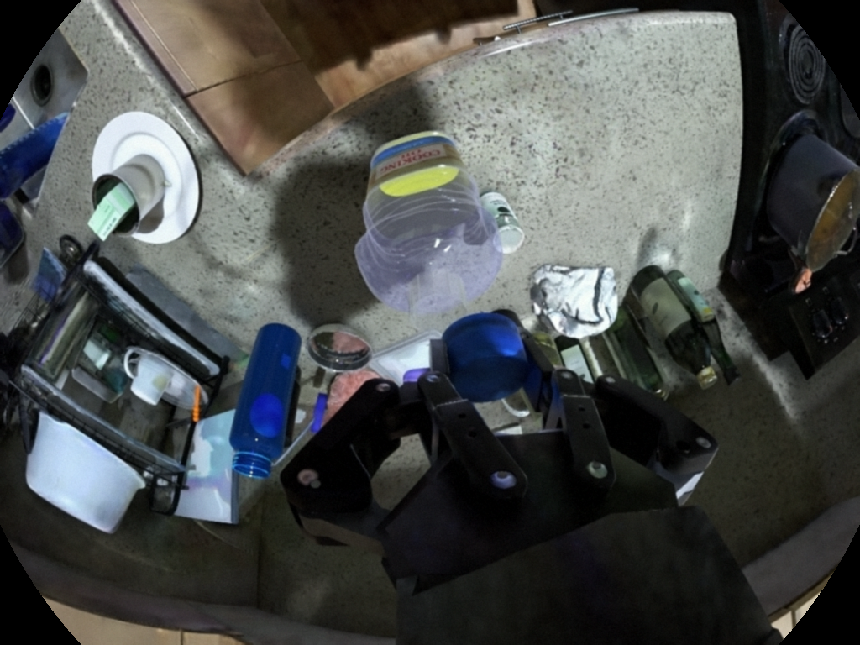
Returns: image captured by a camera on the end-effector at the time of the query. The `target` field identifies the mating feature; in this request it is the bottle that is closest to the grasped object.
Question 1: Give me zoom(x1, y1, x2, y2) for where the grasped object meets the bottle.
zoom(350, 220, 560, 430)
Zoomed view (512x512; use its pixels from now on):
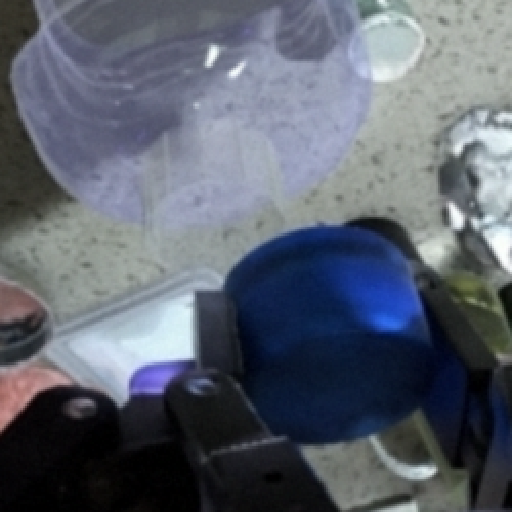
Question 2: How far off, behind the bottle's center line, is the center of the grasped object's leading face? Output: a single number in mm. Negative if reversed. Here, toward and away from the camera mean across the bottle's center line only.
-6.6
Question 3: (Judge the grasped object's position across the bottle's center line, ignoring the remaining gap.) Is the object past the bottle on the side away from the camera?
No
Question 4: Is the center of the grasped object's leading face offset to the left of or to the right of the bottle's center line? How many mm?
Right, 20.1 mm
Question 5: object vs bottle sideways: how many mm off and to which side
20.1 mm, right
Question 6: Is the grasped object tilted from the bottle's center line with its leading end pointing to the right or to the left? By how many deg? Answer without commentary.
Right, 1 degree
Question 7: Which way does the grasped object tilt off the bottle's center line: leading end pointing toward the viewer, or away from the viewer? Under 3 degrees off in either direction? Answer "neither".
neither
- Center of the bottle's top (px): [216, 232]
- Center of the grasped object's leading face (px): [315, 291]
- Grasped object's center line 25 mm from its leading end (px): [334, 389]
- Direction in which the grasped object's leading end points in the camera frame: [-0.05, -0.73, 0.68]
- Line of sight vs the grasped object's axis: 51 degrees
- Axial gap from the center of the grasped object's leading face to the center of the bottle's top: 28.1 mm
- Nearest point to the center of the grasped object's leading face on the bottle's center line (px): [227, 324]
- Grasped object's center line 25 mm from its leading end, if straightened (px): [335, 389]
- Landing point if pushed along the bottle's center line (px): [295, 199]
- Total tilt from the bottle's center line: 1 degree
